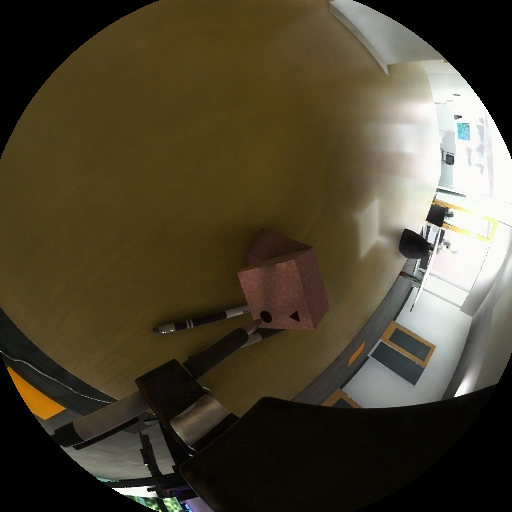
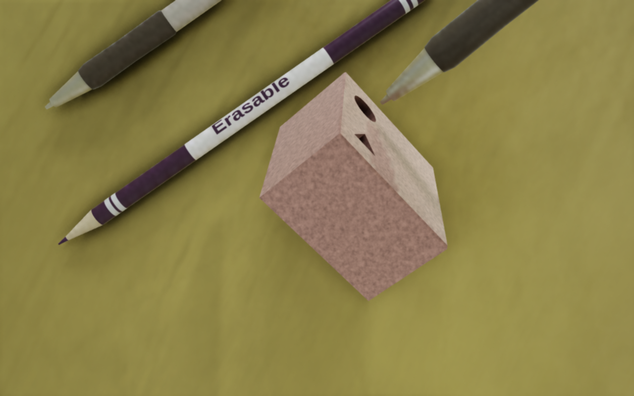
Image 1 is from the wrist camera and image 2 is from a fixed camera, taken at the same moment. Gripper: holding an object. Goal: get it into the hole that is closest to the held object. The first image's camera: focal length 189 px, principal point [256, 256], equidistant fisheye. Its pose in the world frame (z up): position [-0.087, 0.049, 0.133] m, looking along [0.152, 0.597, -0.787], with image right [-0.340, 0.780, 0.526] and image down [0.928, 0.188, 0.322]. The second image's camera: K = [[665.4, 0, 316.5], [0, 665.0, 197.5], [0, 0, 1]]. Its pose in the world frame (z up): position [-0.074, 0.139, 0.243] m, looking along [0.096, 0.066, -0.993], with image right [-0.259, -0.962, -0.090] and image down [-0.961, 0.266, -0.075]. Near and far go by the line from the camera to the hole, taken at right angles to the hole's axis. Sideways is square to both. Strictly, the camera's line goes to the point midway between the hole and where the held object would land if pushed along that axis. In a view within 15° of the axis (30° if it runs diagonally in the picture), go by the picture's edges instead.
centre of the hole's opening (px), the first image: [266, 316]
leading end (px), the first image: [262, 318]
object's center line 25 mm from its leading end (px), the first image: [235, 340]
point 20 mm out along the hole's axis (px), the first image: [246, 332]
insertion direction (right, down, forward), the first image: [0.61, -0.24, 0.75]
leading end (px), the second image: [381, 103]
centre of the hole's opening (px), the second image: [365, 108]
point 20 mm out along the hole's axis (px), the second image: [421, 63]
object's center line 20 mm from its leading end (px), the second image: [438, 55]
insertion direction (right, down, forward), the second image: [-0.74, 0.56, 0.38]
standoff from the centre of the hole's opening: 4.8 mm
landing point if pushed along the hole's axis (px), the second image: [368, 113]
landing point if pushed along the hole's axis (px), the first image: [267, 315]

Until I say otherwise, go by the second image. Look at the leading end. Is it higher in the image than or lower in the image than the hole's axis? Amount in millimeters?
lower, 1.6 mm
